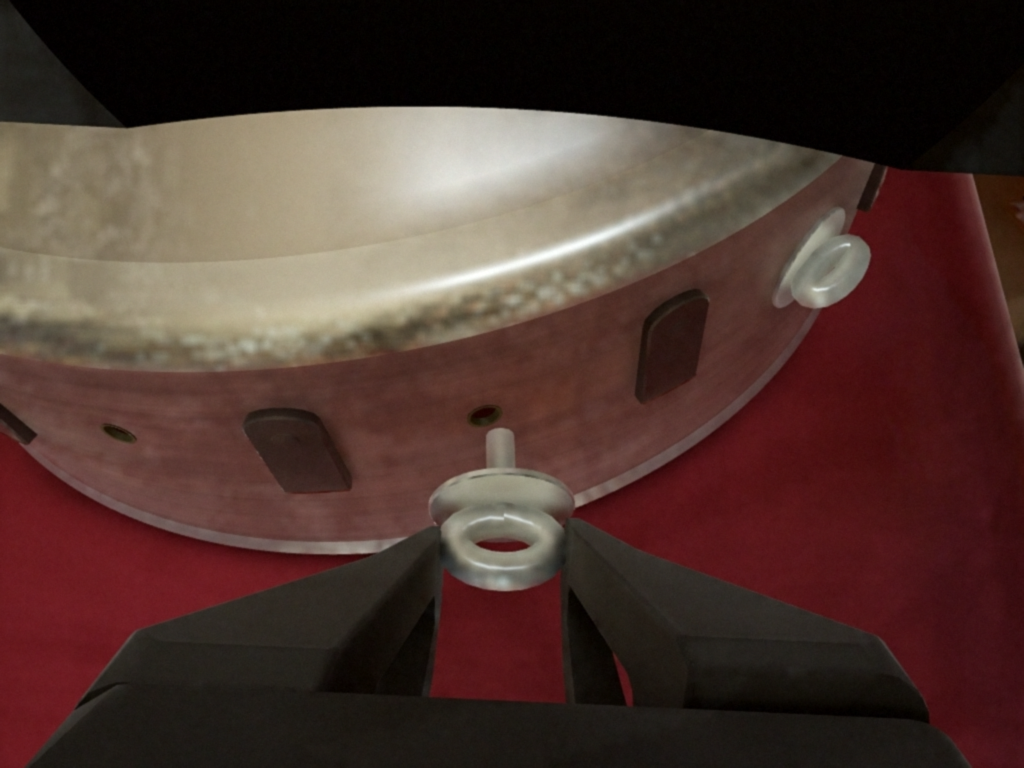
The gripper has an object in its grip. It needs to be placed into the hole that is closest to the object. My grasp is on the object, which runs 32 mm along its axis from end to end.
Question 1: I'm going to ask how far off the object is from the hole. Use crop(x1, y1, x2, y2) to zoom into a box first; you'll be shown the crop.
crop(400, 300, 700, 600)
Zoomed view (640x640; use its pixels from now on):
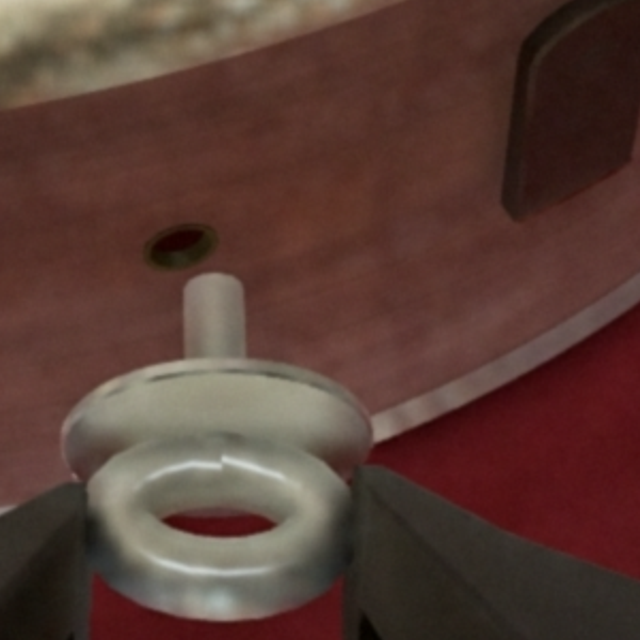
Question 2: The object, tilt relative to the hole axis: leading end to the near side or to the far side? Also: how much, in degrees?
far side, 3°
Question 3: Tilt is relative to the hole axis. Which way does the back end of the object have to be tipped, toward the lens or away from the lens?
Away from the lens
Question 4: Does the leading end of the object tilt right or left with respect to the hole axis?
right
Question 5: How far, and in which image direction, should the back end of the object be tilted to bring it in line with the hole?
12° to the right
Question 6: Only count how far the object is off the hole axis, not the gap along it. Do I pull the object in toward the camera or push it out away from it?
Push it out away from the camera, 7.8 mm.
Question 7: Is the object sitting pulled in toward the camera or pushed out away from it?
Pulled in toward the camera, 7.8 mm.
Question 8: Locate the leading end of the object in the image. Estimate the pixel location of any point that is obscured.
(213, 289)
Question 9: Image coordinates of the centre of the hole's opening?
(181, 249)
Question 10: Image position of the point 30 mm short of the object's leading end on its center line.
(221, 598)
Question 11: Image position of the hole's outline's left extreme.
(151, 258)
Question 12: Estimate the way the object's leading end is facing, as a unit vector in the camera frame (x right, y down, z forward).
[-0.03, -0.80, 0.60]
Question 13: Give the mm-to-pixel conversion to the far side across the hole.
5.3
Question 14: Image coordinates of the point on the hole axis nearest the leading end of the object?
(205, 335)
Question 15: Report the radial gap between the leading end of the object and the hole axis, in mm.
8.1 mm
